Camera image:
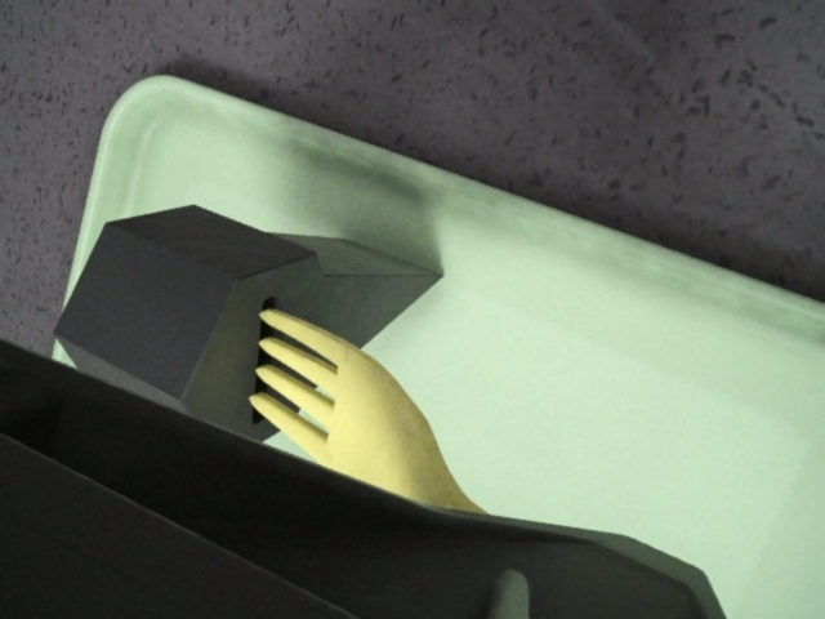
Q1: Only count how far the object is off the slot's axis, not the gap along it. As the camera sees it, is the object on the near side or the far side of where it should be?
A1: the near side

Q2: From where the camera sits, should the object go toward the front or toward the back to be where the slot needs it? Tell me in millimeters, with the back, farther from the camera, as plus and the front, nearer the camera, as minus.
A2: +7.2 mm

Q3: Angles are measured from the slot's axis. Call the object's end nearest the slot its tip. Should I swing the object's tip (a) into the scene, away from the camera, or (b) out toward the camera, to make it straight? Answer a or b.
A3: b

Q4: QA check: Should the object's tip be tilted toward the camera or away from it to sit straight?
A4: The tip should be tilted 7° toward the camera.

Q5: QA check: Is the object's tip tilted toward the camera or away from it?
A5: The tip is tilted 7° away from the camera.

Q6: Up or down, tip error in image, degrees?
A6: Up 6°
